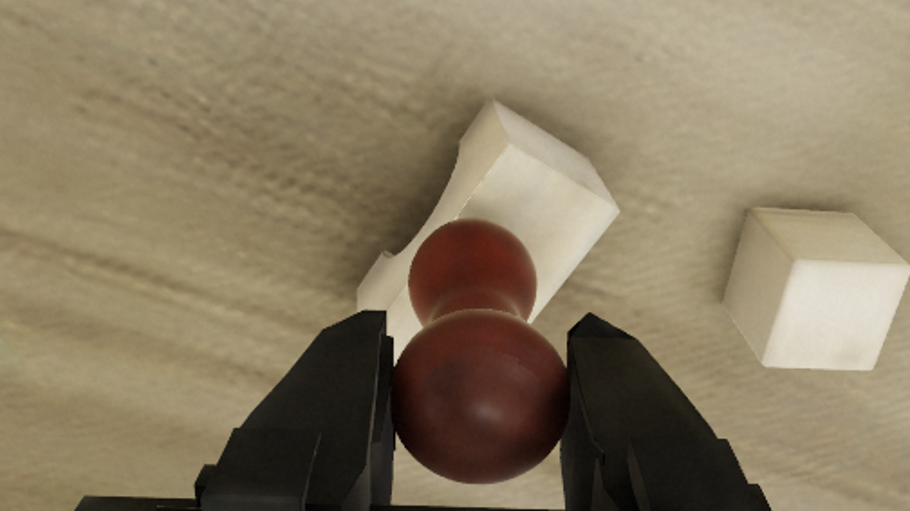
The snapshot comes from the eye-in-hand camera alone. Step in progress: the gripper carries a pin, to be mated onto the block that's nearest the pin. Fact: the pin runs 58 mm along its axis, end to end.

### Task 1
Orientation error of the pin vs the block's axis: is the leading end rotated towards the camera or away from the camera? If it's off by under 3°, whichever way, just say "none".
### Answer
Away
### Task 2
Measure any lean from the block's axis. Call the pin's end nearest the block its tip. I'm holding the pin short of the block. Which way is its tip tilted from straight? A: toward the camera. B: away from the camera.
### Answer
B
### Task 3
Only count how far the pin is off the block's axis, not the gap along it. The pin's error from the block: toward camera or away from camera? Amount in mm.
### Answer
Toward camera, 9.5 mm.
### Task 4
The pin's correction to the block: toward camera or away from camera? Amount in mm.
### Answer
Away from camera, 9.5 mm.
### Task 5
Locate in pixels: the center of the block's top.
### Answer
(484, 286)
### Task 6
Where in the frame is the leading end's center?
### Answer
(471, 268)
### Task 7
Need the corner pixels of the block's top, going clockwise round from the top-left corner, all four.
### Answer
(509, 142), (622, 211), (463, 410), (354, 357)
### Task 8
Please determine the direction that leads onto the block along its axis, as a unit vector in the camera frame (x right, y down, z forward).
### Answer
[-0.08, -0.45, 0.89]
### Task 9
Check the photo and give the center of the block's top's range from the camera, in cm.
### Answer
18.6 cm
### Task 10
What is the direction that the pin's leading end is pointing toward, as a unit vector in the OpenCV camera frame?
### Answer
[0.00, -0.37, 0.93]
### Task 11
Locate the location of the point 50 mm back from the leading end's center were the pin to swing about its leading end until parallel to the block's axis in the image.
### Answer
(507, 430)
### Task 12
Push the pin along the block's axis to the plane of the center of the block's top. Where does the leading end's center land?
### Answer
(467, 251)
